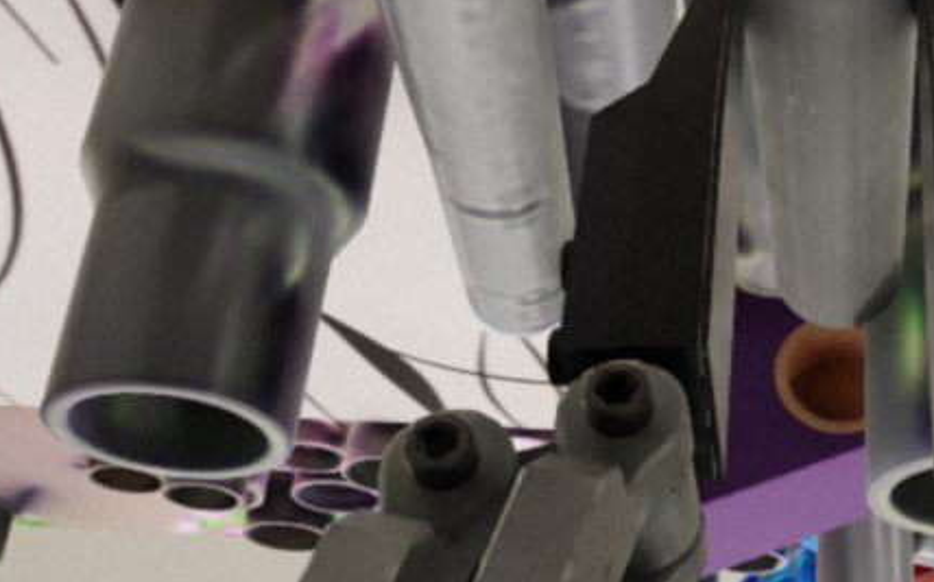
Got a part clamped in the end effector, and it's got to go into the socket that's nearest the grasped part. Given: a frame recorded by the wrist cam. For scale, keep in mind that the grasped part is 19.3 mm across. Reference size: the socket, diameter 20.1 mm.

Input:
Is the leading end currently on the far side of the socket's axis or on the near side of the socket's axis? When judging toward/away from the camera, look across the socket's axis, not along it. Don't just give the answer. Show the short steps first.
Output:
Leading end at (838, 270), socket at (840, 372)
Gap along the axis ≈ 59.8 mm
Pushed straight in, it lands at (824, 431)
Its miss has a component of 59.6 px to the near side
Scale that way ≈ 4.89 px/mm
Offset = 59.6 / 4.89 = 12.2 mm
Answer: Near side
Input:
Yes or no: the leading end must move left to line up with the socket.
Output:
No
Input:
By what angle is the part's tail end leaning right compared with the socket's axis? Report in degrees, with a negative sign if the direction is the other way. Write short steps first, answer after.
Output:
Leading end at (838, 270)
50 mm back along its center line: (833, 104)
If it were straight, that would be at (856, 71)
The difference has a component of 19.2 px left
At about 8.1 px/mm, that's 19.2 / 8.1 = 2.4 mm
Its tail end leans asin(2.4 / 50) = 3° that way, so its leading end points right
Answer: -3
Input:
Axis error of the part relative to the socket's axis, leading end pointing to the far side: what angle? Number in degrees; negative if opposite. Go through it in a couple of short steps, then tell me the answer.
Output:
Leading end at (838, 270)
50 mm back along its center line: (833, 104)
If it were straight, that would be at (856, 71)
The difference has a component of 33.3 px to the near side
At about 6.54 px/mm, that's 33.3 / 6.54 = 5.1 mm
Its tail end leans asin(5.1 / 50) = 6° that way, so its leading end points to the far side
Answer: +6
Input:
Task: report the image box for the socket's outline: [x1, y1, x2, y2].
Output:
[786, 325, 893, 421]
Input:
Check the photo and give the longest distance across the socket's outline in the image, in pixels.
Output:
107 px
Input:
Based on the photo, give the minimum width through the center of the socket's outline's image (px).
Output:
95 px
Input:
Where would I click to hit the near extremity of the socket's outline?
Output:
(835, 421)
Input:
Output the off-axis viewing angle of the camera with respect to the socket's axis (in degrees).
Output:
26°
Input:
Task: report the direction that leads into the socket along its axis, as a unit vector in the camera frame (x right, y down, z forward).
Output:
[-0.03, 0.51, 0.86]
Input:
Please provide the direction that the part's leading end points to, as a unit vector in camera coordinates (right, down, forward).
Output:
[0.02, 0.43, 0.90]
